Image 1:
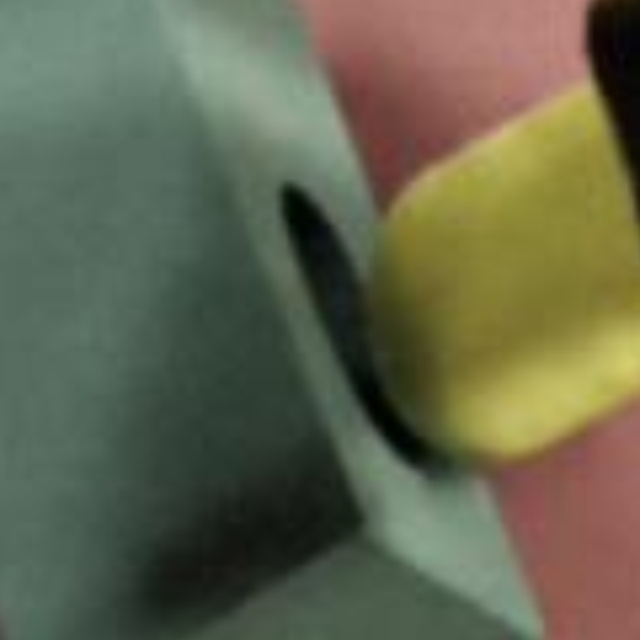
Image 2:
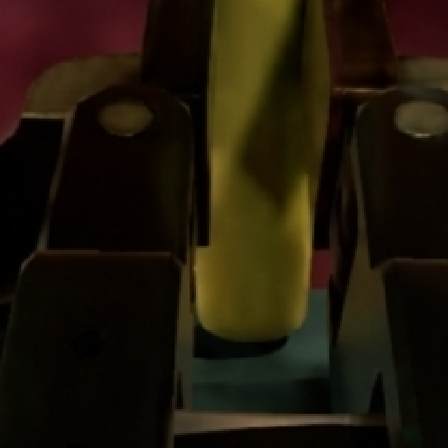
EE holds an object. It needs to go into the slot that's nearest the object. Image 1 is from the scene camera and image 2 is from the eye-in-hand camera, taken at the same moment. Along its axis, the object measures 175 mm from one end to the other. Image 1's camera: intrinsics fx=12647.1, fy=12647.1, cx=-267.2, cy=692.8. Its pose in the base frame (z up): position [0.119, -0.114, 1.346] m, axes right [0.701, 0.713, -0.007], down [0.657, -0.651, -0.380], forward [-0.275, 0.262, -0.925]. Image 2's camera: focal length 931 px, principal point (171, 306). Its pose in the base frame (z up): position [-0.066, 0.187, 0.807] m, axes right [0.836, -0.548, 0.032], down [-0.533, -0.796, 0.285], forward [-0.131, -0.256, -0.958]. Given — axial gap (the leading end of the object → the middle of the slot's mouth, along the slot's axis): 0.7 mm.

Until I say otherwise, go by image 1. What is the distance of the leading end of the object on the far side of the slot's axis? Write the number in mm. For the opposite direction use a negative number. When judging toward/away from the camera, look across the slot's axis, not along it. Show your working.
Image 1: leading end at (380, 366), slot at (352, 325)
Image 2: leading end at (251, 335), slot at (232, 339)
Let g be the gap along the axis, d the offset away from image 1's camera, and s the offset downward in image 1
s ≈ 3.0 mm
In image 1 it looks 0.1 mm out along the axis: 0.95 g + 0.3 d = 0.1
In image 2 it looks 0.1 mm out along the axis: 0.64 g + 0.7 d + 0.32 s = 0.1
Solving: g = 0.7 mm, d = -1.9 mm
=> -1.9
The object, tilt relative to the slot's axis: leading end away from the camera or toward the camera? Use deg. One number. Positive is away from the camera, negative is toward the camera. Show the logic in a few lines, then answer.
Leading end at (380, 366)
10 mm back along its center line: (512, 292)
If it were straight, that would be at (512, 281)
The difference has a component of 5.2 px toward the camera
At about 4.83 px/mm, that's 5.2 / 4.83 = 1.1 mm
Its rear end leans asin(1.1 / 10) = 6° that way, so its leading end points away from the camera
=> 6
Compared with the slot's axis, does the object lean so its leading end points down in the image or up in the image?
up
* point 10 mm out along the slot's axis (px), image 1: (484, 240)
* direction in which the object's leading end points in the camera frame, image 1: [-0.78, 0.44, 0.46]
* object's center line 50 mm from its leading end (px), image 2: (255, 137)
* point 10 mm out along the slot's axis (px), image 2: (227, 304)
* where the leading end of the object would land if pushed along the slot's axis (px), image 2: (251, 337)
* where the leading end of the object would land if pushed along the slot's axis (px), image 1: (371, 372)
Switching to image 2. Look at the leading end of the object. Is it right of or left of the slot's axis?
right
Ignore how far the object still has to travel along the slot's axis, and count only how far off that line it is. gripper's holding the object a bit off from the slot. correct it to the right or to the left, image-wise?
to the left
